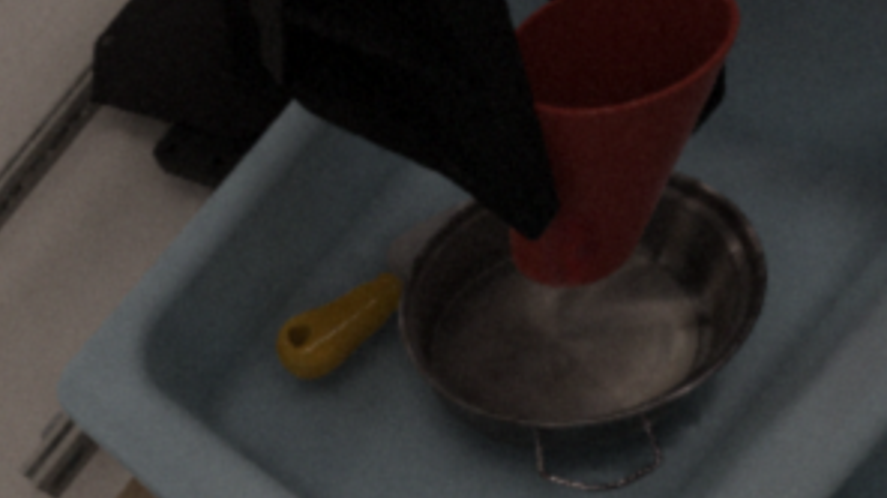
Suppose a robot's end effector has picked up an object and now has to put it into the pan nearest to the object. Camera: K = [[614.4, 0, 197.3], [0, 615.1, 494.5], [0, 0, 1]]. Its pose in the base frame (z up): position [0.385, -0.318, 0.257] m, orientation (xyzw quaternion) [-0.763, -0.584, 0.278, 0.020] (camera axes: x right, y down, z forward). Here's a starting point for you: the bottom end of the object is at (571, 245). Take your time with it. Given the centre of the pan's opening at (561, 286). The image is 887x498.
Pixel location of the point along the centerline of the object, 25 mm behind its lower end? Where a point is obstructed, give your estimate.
(585, 172)

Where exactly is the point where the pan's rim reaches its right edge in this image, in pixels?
(756, 283)

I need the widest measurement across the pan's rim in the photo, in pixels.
354

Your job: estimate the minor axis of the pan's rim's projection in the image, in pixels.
248

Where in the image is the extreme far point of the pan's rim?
(580, 168)

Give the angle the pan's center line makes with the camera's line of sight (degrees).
37

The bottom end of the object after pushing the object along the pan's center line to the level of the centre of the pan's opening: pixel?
(563, 291)

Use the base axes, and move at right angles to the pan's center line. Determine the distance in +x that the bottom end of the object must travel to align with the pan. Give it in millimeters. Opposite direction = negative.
-1.9

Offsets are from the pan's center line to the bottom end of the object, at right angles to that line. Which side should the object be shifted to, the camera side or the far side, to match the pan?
The far side, 1.7 mm.

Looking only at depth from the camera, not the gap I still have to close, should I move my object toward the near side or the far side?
Toward the far side.

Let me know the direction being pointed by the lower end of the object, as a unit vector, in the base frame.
[0.04, -0.04, -1.00]

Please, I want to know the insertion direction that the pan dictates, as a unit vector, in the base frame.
[0.00, 0.00, -1.00]

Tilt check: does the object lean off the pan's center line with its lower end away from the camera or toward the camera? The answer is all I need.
toward

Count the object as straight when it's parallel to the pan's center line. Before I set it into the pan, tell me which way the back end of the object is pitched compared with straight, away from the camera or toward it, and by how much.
Away from the camera by 3°
